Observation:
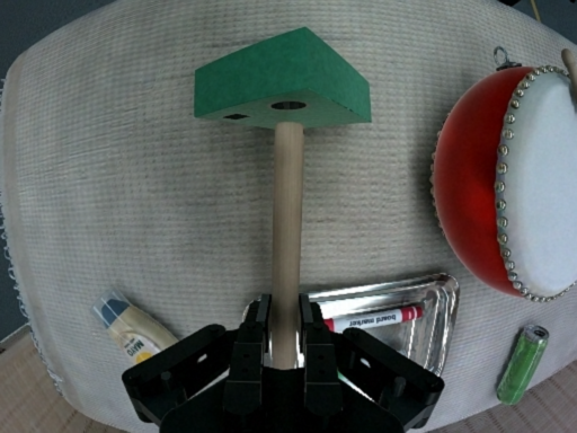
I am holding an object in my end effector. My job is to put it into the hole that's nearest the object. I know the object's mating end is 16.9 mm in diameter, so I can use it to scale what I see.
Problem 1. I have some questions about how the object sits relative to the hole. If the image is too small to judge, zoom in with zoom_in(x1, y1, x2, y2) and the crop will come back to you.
zoom_in(190, 80, 360, 250)
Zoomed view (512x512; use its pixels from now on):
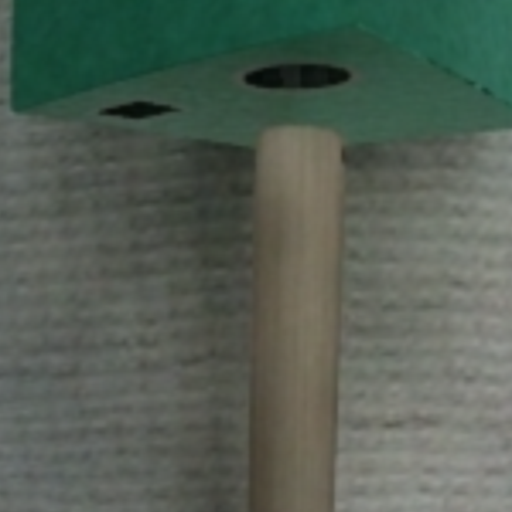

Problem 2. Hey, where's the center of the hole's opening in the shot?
(297,77)

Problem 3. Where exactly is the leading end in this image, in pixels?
(301,130)

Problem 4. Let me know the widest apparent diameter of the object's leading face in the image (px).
87

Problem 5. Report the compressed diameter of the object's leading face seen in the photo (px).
15

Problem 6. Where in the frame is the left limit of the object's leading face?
(257,129)

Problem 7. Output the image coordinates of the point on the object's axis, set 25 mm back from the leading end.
(297,260)

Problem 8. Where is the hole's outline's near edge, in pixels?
(296,64)

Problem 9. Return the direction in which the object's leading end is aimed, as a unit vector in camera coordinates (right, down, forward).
[0.03, -0.98, -0.17]

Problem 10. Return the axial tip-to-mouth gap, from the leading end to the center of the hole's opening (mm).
12.9

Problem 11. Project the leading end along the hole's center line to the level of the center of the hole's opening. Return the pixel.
(299,65)

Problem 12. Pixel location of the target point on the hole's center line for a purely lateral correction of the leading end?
(299,138)

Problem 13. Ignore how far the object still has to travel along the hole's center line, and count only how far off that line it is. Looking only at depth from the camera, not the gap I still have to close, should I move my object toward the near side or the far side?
Toward the far side.

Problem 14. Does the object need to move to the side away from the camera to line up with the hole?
Yes

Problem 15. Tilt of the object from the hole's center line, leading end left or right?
right

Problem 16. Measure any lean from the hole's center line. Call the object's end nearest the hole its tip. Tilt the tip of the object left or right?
Left

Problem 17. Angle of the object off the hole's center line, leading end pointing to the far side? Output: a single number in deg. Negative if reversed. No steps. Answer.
-0.2
